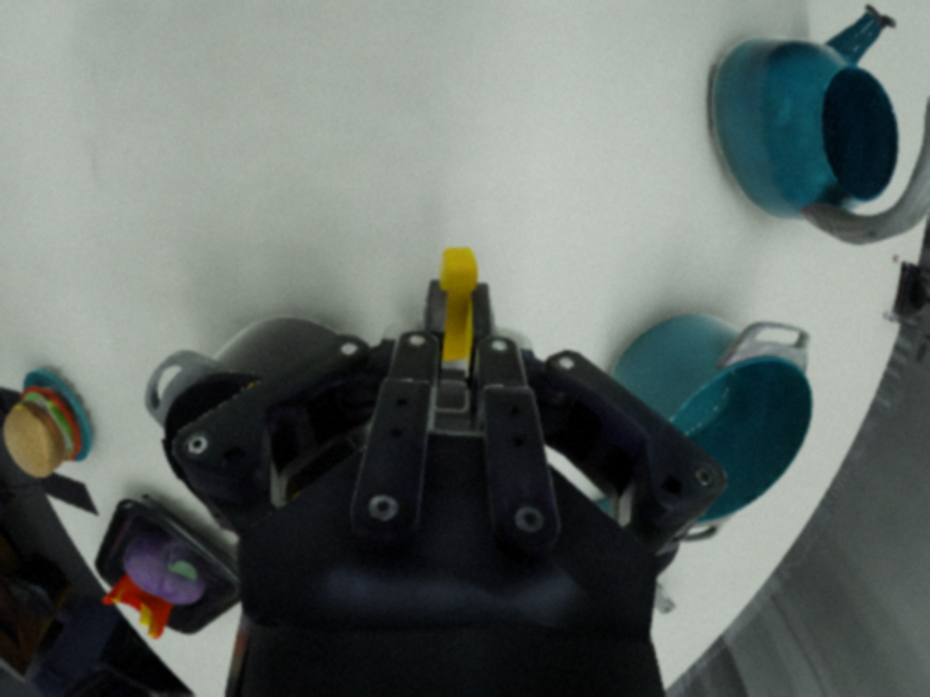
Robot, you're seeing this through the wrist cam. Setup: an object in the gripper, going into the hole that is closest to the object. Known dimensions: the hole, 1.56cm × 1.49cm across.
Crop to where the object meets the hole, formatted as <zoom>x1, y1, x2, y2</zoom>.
<zoom>330, 270, 520, 460</zoom>
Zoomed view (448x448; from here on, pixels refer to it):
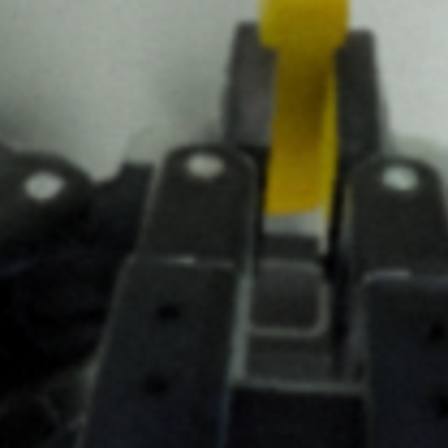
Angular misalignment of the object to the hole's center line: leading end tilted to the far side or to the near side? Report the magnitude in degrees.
2° to the far side
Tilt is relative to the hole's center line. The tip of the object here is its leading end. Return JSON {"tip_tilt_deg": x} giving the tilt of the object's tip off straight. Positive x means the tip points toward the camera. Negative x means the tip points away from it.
{"tip_tilt_deg": -2}
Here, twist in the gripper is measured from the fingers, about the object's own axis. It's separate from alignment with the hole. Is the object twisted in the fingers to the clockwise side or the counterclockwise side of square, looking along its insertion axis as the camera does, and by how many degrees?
the counterclockwise side, 8 degrees
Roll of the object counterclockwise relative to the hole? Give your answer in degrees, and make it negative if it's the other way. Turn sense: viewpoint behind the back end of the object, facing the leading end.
8
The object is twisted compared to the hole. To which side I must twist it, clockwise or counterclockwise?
Clockwise
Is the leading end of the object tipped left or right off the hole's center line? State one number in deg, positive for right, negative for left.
-1
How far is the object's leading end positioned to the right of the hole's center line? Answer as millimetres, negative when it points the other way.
0
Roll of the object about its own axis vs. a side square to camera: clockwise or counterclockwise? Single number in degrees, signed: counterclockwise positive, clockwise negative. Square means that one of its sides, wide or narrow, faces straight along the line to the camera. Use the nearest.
10
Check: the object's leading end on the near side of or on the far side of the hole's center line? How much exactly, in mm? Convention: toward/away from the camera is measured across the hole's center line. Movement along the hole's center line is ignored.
6 mm to the far side
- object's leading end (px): [284, 196]
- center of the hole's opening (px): [280, 297]
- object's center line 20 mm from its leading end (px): [291, 121]
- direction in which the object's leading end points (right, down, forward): [-0.08, 0.62, 0.78]
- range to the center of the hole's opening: 20.0 cm
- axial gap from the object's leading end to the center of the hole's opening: 24 mm
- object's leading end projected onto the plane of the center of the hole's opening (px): [279, 273]
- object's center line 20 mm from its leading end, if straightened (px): [289, 117]
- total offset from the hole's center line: 6 mm
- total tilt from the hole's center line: 3°
